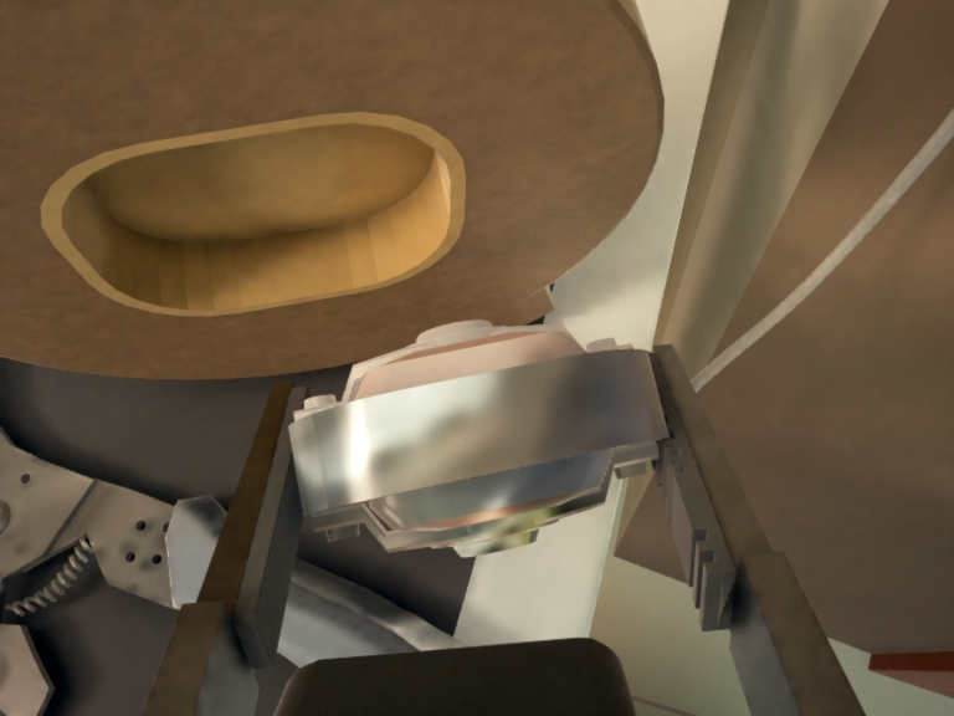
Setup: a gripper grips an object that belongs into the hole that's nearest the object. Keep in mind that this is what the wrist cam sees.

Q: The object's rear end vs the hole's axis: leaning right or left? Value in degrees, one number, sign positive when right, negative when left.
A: 1
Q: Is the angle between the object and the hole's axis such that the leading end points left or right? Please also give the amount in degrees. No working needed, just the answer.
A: 1° left
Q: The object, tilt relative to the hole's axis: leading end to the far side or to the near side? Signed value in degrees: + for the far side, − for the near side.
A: -11
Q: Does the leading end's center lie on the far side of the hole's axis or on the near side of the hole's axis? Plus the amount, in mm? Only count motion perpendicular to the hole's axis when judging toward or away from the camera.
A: 2.7 mm to the far side
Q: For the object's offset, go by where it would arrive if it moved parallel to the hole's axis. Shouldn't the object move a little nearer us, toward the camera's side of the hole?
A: Yes
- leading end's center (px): (453, 330)
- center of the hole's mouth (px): (272, 231)
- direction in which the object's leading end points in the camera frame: [-0.21, -0.97, 0.16]
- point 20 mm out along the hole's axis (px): (286, 332)
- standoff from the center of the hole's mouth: 23.5 mm
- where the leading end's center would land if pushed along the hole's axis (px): (429, 215)
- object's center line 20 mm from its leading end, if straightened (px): (475, 438)
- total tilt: 11°
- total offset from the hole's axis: 28.5 mm
